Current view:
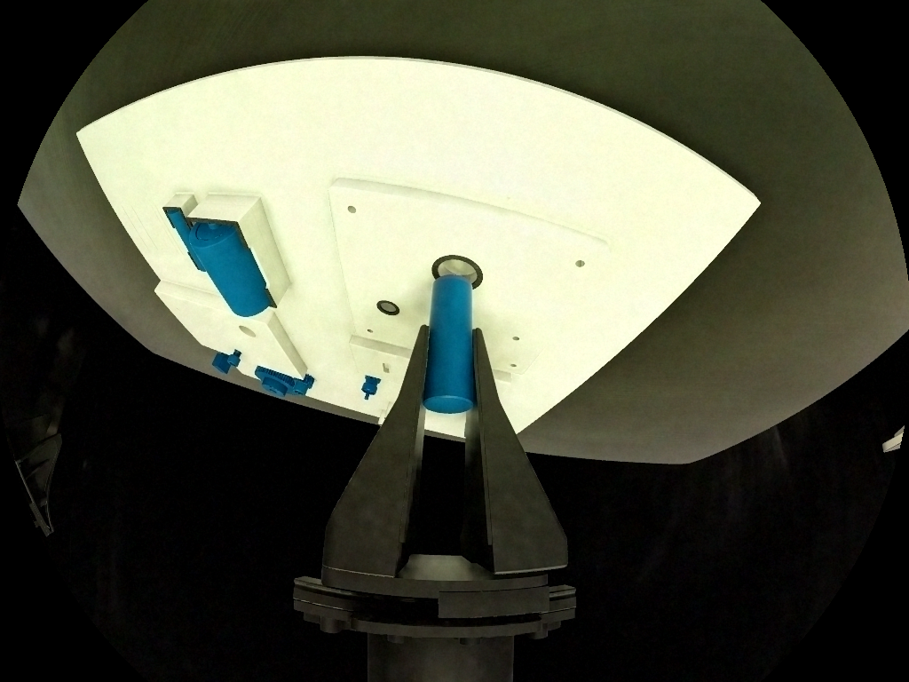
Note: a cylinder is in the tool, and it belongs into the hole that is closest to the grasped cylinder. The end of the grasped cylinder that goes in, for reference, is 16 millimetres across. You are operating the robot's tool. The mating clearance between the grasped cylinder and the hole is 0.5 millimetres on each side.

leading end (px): x=452, y=287
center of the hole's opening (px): x=457, y=274
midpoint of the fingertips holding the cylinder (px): x=452, y=335
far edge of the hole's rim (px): x=453, y=286
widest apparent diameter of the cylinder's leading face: 40 px
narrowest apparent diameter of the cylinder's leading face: 26 px
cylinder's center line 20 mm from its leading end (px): x=450, y=329
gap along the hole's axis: 1.07 cm
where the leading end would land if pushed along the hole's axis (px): x=457, y=268
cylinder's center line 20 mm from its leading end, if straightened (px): x=441, y=328
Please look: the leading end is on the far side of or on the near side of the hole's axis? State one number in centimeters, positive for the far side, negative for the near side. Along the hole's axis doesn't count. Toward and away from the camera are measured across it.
-0.35
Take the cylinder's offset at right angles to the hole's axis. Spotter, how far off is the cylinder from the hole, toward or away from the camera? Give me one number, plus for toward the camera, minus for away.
+3.5 mm
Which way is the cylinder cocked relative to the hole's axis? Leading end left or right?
left
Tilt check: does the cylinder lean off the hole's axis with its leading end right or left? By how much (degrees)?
10° left
